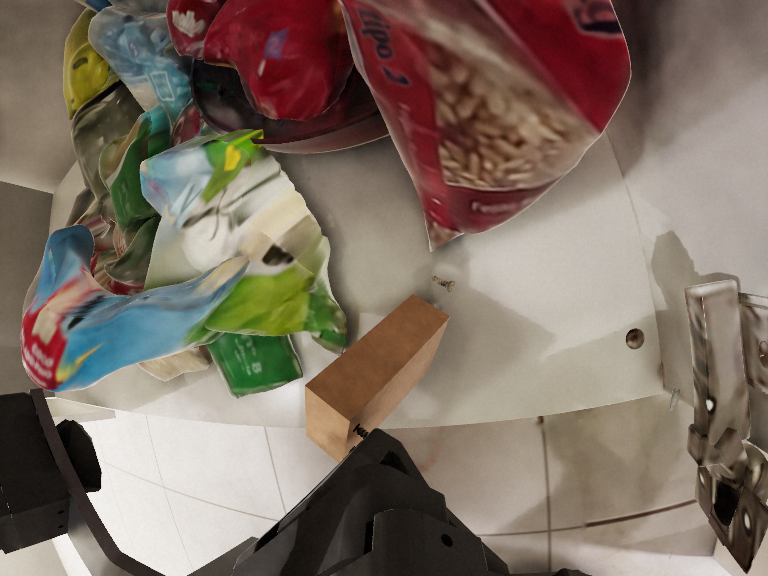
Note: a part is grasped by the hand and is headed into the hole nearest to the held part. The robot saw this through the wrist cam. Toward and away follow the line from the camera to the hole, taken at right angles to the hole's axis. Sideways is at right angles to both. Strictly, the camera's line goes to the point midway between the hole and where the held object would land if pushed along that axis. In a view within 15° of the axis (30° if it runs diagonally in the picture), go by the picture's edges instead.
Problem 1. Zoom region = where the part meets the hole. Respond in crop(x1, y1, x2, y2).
crop(320, 390, 420, 490)
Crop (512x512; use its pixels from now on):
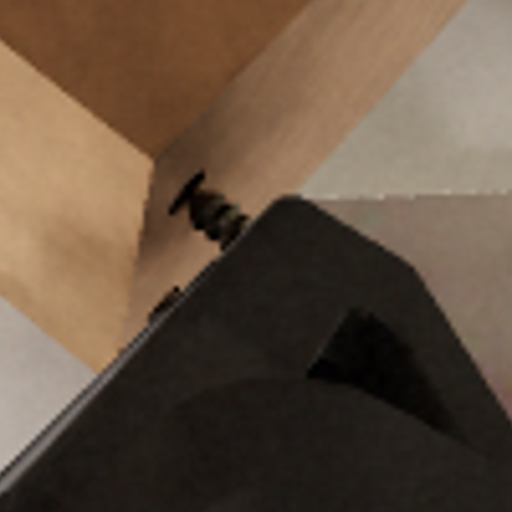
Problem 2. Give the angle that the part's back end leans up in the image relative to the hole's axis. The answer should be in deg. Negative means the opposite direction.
-1
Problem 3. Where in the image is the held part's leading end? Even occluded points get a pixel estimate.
x=191, y=197
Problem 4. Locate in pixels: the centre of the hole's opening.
x=187, y=192
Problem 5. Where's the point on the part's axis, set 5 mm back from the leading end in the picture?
x=235, y=232
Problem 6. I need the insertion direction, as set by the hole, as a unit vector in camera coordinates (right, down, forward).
[-0.79, -0.48, 0.37]
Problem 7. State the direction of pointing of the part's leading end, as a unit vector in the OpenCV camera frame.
[-0.78, -0.50, 0.38]
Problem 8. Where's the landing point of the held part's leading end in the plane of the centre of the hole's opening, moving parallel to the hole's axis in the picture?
x=190, y=196
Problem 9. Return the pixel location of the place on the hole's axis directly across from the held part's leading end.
x=188, y=193
